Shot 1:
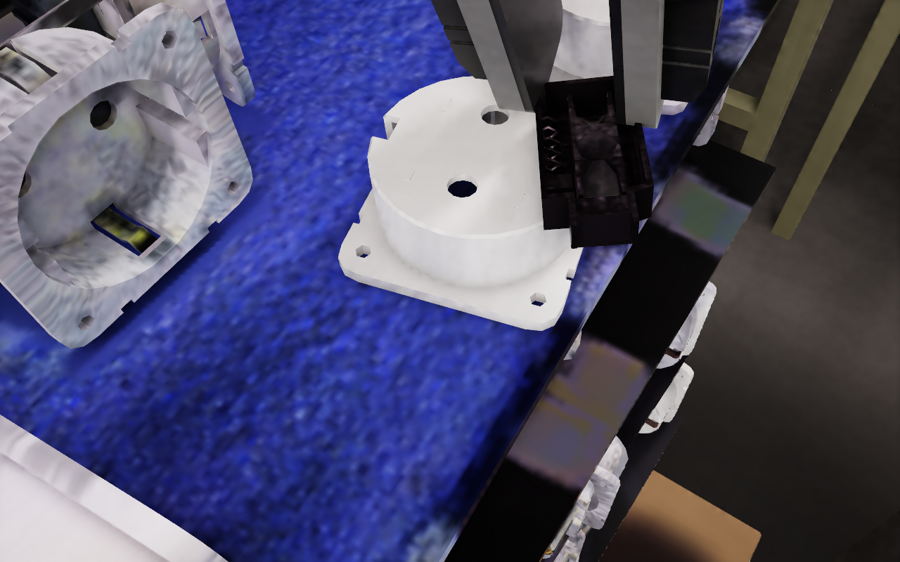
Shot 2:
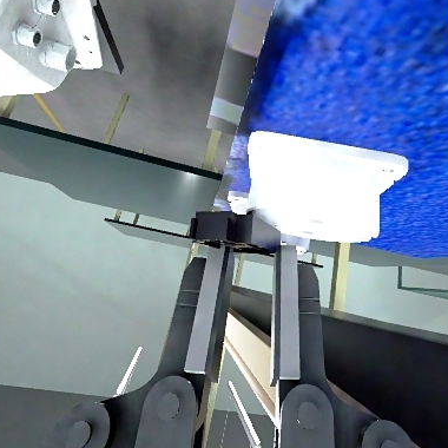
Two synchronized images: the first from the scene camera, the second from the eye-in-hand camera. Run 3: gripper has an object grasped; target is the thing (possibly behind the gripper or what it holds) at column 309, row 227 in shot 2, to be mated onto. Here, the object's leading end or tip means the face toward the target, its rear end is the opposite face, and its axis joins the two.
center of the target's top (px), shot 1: (479,149)
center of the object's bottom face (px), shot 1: (590,173)
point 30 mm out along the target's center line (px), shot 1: (480,9)
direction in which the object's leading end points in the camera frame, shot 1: [0.14, 0.62, 0.78]
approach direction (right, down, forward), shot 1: [0.03, 0.58, 0.82]
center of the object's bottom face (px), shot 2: (240,223)
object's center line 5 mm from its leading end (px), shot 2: (238,239)
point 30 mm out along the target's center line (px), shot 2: (294,333)
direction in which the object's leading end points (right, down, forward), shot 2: [0.05, -0.94, 0.35]
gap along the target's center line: 3.2 mm
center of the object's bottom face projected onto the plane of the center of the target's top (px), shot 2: (242,213)
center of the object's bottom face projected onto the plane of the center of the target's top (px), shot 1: (588,185)

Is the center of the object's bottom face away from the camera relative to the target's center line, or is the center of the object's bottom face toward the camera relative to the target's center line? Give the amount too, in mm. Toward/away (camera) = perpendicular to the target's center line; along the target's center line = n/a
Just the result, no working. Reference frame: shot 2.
toward, 2.7 mm

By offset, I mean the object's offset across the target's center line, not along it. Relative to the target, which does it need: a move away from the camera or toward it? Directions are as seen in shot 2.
away

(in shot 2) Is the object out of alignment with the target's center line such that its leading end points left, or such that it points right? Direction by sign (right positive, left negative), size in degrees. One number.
-7

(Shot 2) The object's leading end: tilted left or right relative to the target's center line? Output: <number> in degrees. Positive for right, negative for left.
-7

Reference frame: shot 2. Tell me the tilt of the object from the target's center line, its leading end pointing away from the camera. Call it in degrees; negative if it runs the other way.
-1
